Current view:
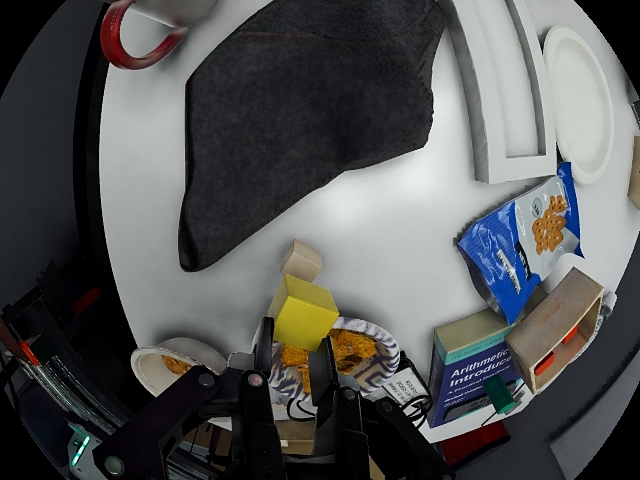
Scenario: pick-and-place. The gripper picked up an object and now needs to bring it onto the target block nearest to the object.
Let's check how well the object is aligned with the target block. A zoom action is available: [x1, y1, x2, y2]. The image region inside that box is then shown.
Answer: [220, 220, 380, 380]
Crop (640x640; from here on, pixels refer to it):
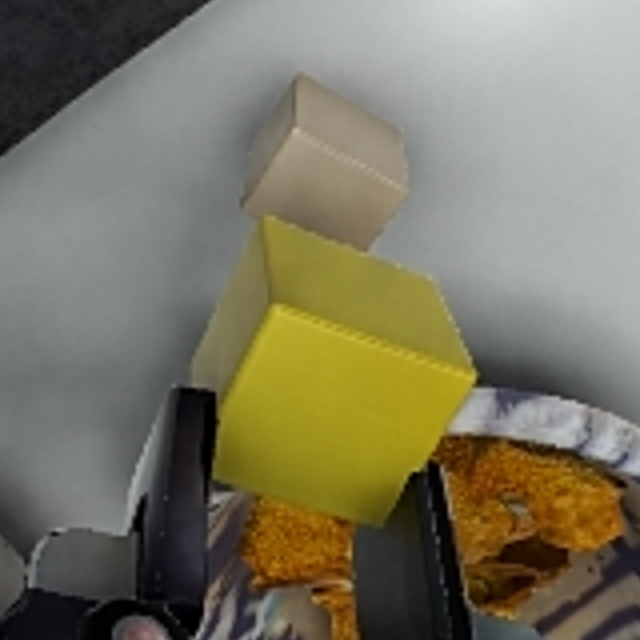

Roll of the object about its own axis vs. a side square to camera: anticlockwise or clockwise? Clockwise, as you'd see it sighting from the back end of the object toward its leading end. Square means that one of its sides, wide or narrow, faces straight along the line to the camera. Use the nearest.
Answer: Clockwise

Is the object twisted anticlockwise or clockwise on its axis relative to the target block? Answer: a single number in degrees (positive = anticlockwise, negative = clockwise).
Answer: 6

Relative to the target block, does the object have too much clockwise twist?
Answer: No.

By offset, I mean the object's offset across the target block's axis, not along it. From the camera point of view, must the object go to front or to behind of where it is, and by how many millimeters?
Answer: To behind, 2.2 mm

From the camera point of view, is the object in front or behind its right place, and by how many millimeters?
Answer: In front, 2.2 mm

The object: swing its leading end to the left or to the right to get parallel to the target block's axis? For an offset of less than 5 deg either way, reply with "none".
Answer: Right

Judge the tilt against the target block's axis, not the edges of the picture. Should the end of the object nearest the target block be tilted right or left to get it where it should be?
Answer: right

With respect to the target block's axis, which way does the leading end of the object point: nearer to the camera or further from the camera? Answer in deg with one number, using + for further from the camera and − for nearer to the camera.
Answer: 7

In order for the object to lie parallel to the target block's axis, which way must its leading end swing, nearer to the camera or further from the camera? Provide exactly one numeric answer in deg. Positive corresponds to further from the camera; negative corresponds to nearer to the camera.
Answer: -7
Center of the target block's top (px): [323, 203]
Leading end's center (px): [311, 322]
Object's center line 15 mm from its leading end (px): [318, 373]
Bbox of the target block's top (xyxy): [237, 126, 412, 273]
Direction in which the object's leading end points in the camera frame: [-0.14, -0.26, 0.95]
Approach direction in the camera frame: [-0.02, -0.38, 0.93]
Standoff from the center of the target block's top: 42.4 mm
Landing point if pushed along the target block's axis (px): [324, 193]
